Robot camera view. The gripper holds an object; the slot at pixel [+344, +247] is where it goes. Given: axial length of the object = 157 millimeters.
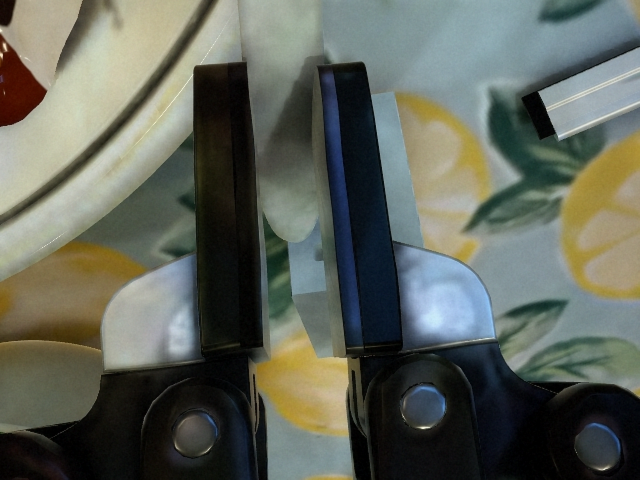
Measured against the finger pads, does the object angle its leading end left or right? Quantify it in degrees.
2 degrees right
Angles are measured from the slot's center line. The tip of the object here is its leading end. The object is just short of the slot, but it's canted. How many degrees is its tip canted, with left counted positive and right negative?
+5°
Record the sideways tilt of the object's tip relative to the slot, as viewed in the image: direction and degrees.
Left, 5°
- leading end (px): (297, 240)
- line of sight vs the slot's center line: 26 degrees
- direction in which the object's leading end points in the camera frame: [0.01, 0.45, 0.89]
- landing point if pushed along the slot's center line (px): (301, 252)
